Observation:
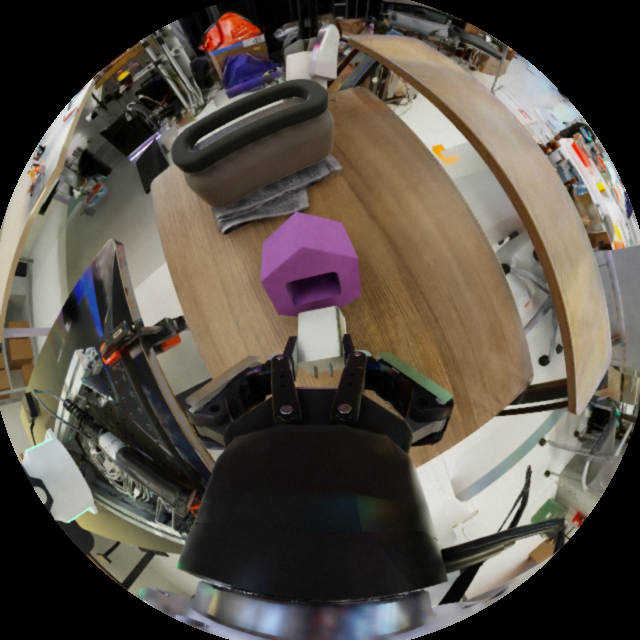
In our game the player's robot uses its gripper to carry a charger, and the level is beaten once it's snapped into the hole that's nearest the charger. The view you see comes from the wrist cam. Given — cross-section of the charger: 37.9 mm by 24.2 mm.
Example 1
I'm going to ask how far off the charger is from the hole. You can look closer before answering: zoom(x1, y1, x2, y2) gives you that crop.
zoom(220, 230, 380, 390)
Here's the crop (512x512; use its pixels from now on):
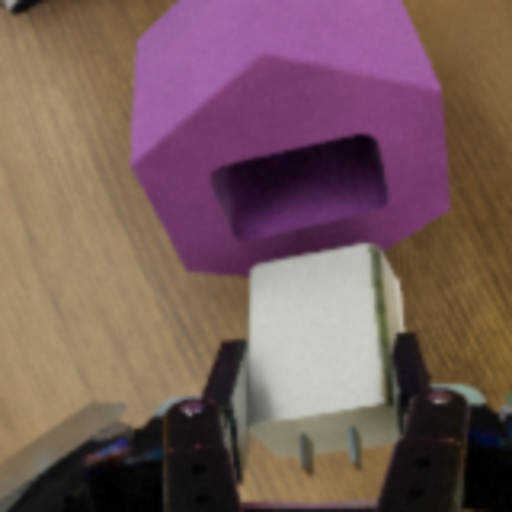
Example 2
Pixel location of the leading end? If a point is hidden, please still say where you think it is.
(325, 276)
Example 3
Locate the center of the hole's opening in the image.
(302, 189)
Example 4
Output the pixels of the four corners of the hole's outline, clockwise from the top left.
(204, 170), (377, 128), (390, 207), (236, 243)
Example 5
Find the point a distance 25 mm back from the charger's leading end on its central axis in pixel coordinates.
(327, 353)
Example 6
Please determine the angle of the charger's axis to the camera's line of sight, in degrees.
53
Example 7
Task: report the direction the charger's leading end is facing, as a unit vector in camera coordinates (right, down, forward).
[-0.01, -0.80, 0.59]
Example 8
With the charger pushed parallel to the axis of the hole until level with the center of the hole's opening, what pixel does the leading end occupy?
(321, 256)
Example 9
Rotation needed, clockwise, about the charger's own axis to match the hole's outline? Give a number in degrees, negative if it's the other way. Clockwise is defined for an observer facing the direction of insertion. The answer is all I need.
9
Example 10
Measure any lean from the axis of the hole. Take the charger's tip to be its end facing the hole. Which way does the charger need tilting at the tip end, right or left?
Left
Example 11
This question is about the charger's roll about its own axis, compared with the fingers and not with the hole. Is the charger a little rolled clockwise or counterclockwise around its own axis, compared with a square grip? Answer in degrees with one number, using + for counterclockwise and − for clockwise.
17
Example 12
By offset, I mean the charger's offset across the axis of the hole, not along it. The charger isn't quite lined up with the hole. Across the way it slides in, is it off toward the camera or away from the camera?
away
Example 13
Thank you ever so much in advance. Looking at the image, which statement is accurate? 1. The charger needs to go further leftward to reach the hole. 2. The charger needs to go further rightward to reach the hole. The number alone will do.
1
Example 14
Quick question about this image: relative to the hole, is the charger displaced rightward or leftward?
It's displaced rightward.
